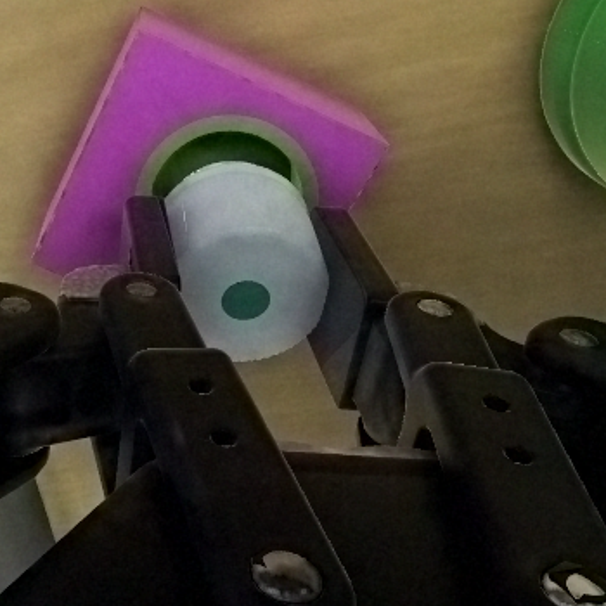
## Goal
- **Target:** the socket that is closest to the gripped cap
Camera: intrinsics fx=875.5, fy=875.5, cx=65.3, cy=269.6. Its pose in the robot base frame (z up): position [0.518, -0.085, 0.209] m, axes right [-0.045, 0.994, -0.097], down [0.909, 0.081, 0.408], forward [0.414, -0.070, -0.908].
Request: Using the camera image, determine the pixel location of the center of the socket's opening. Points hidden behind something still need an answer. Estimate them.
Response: (225, 204)
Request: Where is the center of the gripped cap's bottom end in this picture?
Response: (227, 216)
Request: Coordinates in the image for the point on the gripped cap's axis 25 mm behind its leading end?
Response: (242, 288)
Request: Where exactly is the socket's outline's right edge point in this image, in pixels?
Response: (301, 188)
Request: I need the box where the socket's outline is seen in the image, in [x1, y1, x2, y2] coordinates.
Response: [150, 131, 302, 272]
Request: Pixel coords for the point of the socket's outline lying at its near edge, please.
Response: (211, 132)
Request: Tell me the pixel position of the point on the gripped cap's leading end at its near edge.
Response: (216, 162)
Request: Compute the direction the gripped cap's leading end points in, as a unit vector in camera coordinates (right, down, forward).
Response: [0.04, -0.57, 0.82]
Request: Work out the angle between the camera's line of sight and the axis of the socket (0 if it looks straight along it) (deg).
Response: 20°
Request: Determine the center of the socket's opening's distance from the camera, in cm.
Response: 18.7 cm
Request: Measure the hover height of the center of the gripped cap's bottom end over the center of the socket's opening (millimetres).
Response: 5.7 mm
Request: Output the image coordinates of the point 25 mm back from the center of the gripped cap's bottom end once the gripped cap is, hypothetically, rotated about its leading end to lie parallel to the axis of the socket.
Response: (236, 266)
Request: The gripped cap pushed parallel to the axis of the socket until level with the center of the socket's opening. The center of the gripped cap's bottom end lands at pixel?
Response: (225, 207)
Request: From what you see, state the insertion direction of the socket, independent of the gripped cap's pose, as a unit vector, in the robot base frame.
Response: [0.00, 0.00, -1.00]
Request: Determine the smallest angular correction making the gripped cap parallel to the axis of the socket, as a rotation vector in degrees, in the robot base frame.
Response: [4, -10, 0]
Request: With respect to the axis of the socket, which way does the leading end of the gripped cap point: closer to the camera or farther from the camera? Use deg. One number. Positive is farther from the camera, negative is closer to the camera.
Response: -11
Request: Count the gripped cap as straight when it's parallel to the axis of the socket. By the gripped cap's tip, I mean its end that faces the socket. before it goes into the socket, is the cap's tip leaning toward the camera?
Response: yes
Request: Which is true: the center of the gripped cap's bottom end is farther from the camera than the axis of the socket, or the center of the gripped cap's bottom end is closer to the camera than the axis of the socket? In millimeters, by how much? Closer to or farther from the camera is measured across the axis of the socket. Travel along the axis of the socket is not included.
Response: Farther, 0.5 mm
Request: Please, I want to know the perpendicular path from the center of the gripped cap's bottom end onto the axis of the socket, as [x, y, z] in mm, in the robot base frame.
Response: [-0.6, 0.0, 0.0]
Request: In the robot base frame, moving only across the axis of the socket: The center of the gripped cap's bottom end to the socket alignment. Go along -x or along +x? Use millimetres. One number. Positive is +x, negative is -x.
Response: -0.6
